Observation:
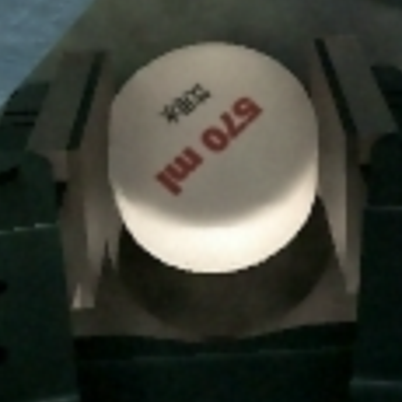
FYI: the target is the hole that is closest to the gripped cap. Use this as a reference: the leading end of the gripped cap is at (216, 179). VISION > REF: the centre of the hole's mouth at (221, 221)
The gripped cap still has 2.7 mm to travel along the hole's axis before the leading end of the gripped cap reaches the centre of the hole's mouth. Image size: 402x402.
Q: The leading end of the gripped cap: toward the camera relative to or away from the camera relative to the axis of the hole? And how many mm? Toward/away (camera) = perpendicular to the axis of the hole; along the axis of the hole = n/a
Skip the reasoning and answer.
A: 6.0 mm away
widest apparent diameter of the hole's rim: 230 px
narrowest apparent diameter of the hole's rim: 213 px
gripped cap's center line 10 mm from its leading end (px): (211, 151)
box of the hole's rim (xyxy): [107, 120, 335, 335]
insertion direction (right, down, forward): [0.05, 0.61, 0.79]
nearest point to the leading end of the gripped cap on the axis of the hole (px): (220, 214)
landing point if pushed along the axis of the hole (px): (217, 186)
